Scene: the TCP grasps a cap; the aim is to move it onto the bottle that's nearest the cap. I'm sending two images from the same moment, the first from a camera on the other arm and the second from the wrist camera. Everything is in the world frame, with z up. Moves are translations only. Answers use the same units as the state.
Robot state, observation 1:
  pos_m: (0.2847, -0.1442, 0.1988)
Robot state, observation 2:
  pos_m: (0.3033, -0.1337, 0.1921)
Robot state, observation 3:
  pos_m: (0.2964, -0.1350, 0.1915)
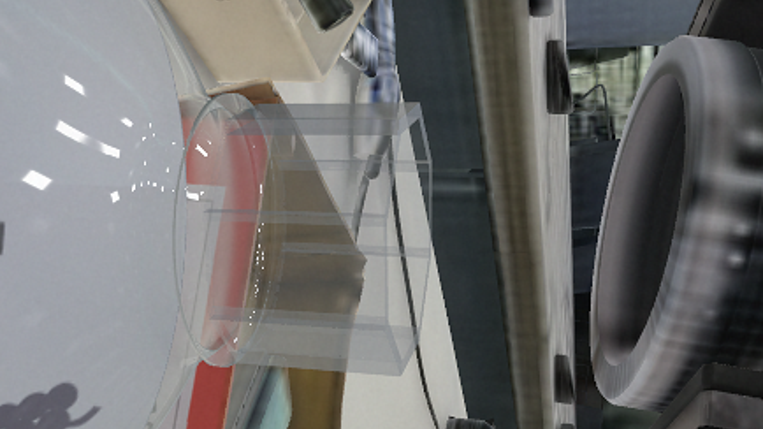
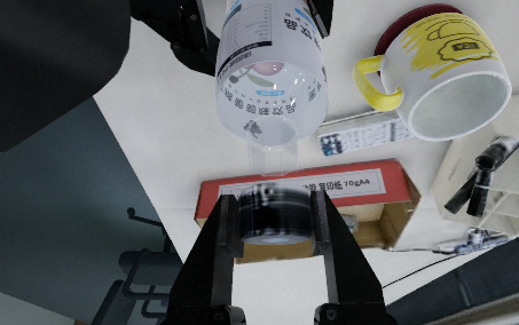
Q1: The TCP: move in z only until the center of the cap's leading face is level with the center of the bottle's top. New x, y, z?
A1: (0.2964, -0.1350, 0.1716)
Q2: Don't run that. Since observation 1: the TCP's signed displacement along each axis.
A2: (0.0117, 0.0092, -0.0073)
